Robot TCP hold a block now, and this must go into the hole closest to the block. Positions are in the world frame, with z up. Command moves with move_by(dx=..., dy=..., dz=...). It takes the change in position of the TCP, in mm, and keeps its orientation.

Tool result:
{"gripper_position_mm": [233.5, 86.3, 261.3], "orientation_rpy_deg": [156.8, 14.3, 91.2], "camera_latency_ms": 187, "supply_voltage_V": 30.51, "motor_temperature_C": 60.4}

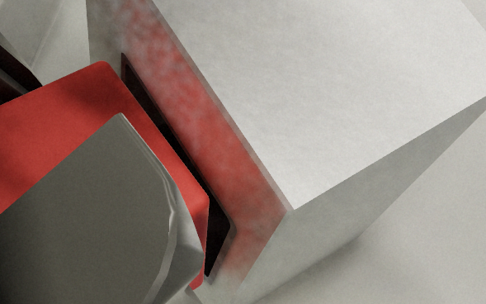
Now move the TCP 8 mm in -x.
move_by(dx=-8.0, dy=0.0, dz=0.0)
